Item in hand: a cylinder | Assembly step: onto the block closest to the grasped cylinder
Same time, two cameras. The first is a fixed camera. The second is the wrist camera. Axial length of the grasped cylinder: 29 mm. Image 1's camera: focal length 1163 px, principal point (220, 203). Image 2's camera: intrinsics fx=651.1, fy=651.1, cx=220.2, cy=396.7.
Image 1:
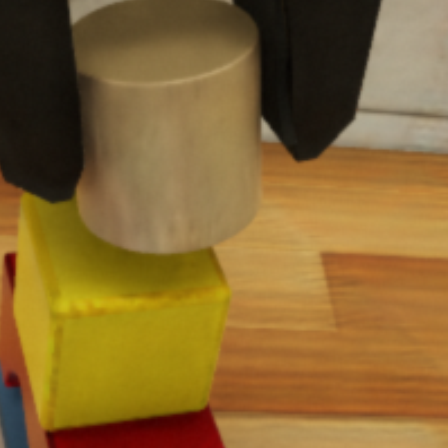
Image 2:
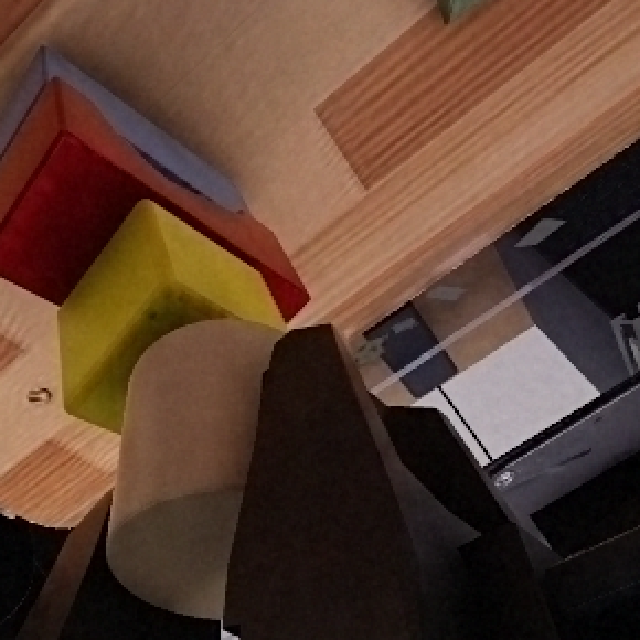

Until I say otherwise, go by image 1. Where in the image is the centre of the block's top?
(123, 236)
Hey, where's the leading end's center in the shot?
(170, 201)
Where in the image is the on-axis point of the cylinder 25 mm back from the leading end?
(161, 59)
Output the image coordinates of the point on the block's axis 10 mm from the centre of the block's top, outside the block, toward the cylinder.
(129, 189)
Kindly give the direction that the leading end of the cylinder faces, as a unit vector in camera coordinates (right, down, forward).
[0.03, 0.83, 0.55]
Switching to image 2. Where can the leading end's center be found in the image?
(226, 395)
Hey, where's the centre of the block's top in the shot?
(186, 391)
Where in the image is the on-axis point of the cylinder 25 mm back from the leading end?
(229, 536)
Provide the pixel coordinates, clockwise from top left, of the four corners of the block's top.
(167, 286), (307, 365), (201, 470), (60, 418)
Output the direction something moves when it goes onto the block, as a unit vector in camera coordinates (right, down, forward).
[-0.22, -0.67, 0.71]
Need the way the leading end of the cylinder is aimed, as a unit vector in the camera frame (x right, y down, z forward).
[-0.01, -0.69, 0.73]
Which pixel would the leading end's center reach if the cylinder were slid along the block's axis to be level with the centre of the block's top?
(216, 364)
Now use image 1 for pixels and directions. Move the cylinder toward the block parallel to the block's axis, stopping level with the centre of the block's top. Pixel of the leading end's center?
(165, 235)
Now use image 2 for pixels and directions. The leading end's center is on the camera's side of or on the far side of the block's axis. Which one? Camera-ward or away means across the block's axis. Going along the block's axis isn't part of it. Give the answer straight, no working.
camera's side
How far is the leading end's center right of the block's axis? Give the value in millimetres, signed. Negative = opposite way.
+5.7
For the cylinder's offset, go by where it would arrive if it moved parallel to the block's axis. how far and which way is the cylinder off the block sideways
5.7 mm right
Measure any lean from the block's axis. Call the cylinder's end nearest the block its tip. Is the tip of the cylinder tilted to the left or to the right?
The tip is tilted to the right.
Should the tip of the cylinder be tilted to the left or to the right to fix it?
The tip should be tilted to the left.
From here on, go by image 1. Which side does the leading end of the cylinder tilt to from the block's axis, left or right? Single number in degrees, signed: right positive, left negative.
+10.6
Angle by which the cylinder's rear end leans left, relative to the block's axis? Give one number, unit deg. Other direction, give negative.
+10.6
